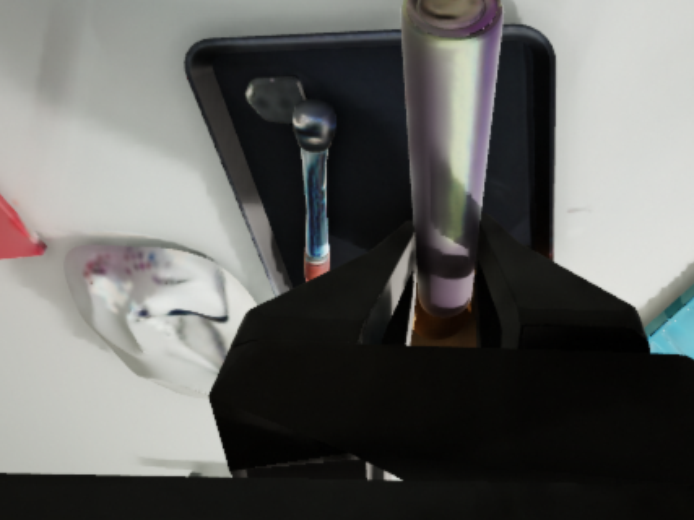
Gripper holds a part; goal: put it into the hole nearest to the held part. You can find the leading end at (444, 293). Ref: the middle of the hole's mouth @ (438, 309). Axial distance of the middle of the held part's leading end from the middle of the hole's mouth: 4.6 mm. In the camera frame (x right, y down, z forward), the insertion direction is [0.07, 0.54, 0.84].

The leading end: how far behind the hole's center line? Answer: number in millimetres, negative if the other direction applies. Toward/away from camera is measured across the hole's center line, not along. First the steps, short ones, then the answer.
Leading end at (444, 293), hole at (438, 309)
Gap along the axis ≈ 4.6 mm
Pushed straight in, it lands at (445, 300)
Its miss has a component of 7.3 px away from the viewer
Scale that way ≈ 2.71 px/mm
Offset = 7.3 / 2.71 = 2.7 mm
Answer: 2.7

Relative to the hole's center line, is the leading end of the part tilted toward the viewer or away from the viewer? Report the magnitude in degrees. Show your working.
If it were straight, the part would be seen about 30° from end-on
It's seen about 26° from end-on
Its rear end leans 30 - 26 = 4° toward the viewer, so its leading end points away from the viewer
Answer: Away, 4°
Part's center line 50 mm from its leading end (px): (446, 202)
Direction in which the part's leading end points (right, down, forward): [-0.05, 0.50, 0.86]
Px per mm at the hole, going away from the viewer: 2.7
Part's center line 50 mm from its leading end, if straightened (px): (422, 194)
